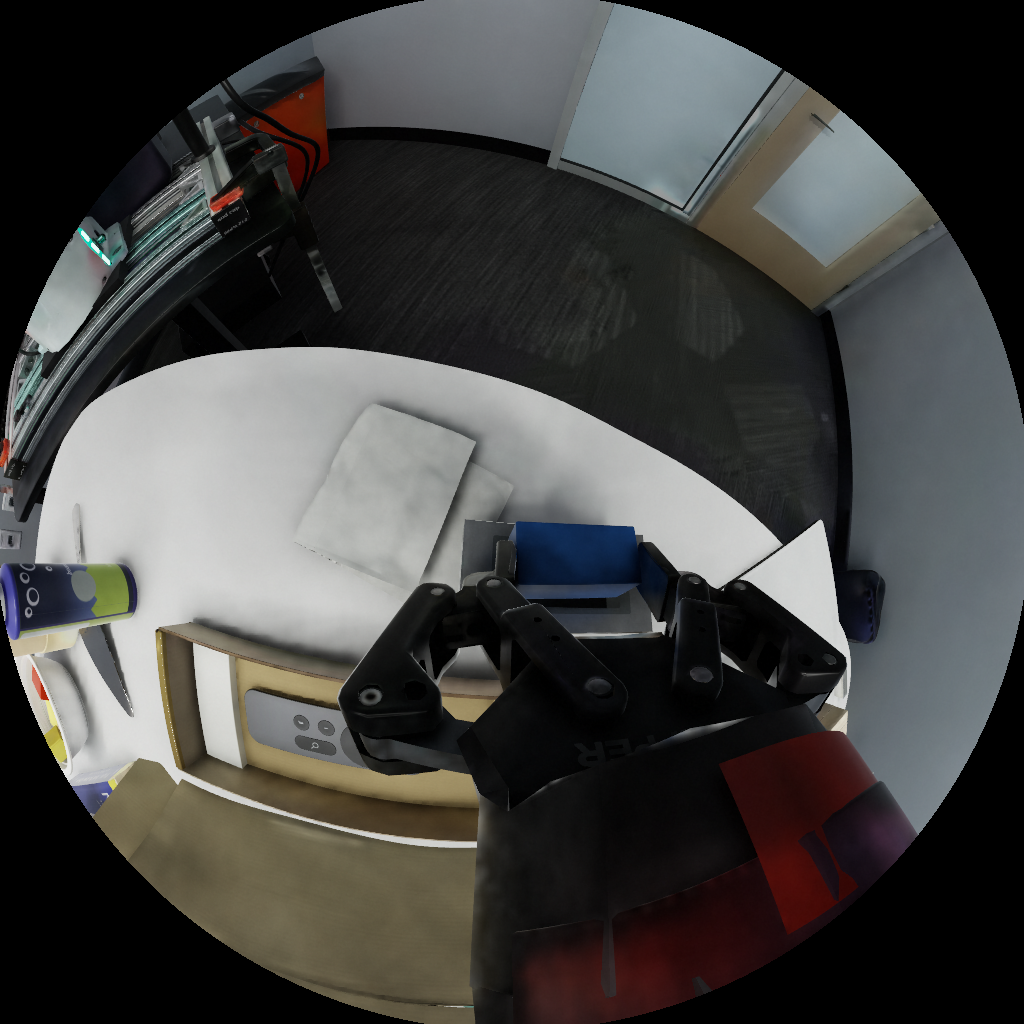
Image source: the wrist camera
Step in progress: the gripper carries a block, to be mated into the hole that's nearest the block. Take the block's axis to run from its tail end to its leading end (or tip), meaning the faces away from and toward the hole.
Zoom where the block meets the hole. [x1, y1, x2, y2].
[420, 450, 640, 670]
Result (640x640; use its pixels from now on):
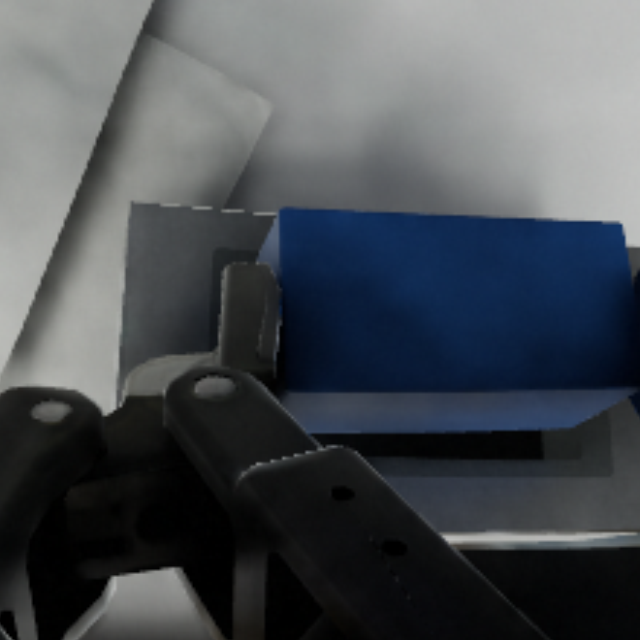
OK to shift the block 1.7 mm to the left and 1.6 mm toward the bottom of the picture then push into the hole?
Not yet. That move goes the wrong way. Roll the block 3 degrees clockwise, as seen from its tail end. Shift the block 1.7 mm to the right and 1.6 mm toward the bottom of the picture. Then slide it straight in.
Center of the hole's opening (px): [419, 367]
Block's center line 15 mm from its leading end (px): [442, 328]
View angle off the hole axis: 24 degrees
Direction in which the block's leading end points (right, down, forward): [-0.18, 0.43, 0.88]
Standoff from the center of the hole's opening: 2.8 mm
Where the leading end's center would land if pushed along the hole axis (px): [409, 358]
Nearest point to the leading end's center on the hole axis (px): [424, 363]
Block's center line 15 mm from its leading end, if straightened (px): [442, 328]
